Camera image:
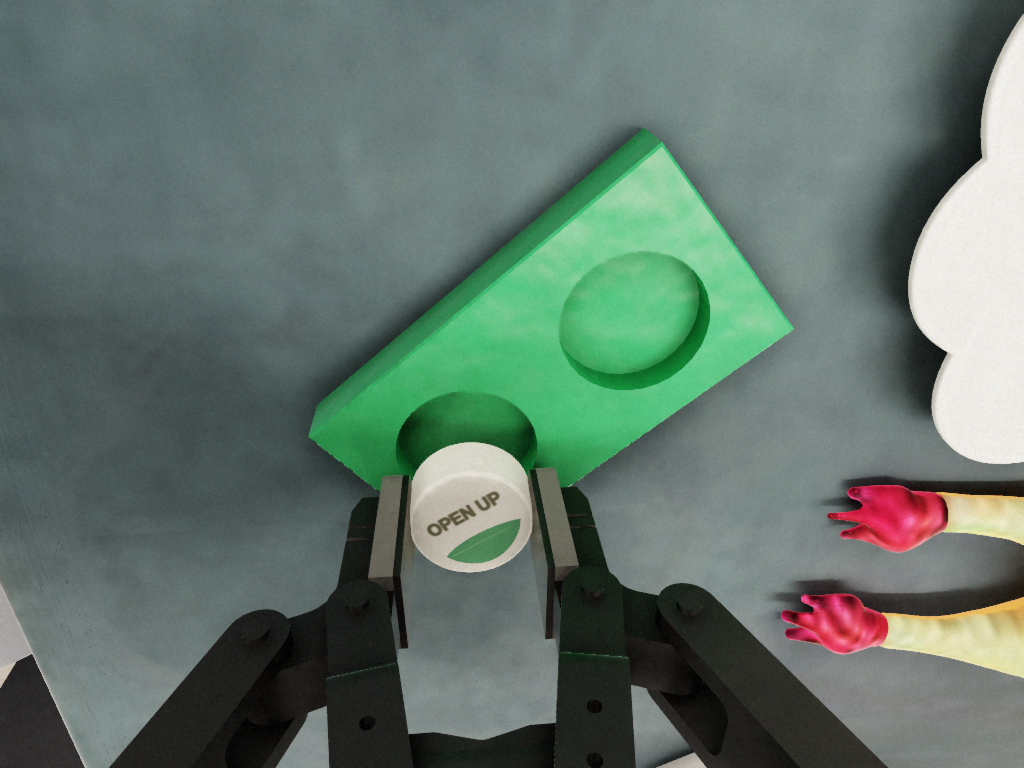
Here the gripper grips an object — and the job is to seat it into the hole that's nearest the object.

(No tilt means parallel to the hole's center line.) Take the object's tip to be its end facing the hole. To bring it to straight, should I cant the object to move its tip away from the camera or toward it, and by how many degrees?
Tip toward the camera, 4.1°
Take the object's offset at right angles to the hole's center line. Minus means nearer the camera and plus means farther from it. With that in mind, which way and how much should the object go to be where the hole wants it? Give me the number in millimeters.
-11.3 mm
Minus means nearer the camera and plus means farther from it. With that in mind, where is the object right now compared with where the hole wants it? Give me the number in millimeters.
+11.3 mm
